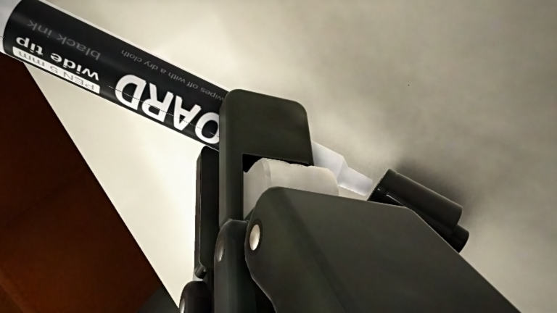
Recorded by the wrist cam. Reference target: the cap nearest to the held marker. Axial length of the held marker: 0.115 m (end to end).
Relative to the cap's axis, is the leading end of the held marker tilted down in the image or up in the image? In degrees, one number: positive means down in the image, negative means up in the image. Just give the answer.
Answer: -7
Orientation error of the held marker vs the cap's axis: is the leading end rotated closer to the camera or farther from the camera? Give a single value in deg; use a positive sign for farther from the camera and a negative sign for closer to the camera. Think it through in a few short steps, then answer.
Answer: If it were straight, the held marker would be seen about 89° from end-on
It's seen about 70° from end-on
Its back end leans 89 - 70 = 19° closer to the camera, so its leading end points farther from the camera
So: 19
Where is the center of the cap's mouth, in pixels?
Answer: (374, 189)
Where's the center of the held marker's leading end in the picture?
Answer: (370, 189)
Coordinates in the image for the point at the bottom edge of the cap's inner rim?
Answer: (363, 205)
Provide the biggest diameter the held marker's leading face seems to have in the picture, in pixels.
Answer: 18
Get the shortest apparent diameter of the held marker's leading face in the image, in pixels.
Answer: 6
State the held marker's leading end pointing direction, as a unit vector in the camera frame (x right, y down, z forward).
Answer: [0.90, 0.42, 0.15]
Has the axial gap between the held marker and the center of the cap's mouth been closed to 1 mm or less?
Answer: yes
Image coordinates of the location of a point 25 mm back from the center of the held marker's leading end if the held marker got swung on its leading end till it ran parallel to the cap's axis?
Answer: (298, 143)
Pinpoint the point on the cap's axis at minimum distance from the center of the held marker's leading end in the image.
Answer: (371, 188)
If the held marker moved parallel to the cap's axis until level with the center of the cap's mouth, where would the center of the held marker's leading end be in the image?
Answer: (373, 190)
